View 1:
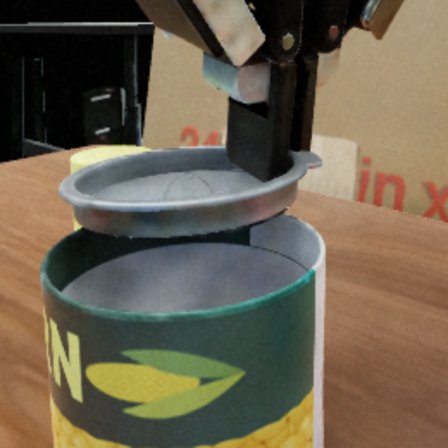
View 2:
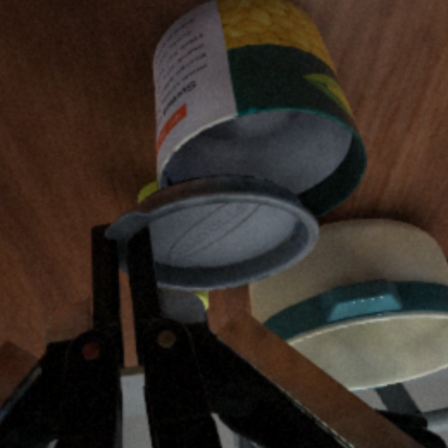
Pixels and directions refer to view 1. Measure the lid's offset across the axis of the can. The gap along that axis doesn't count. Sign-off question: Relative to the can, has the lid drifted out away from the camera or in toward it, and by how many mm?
Out away from the camera, 24.4 mm
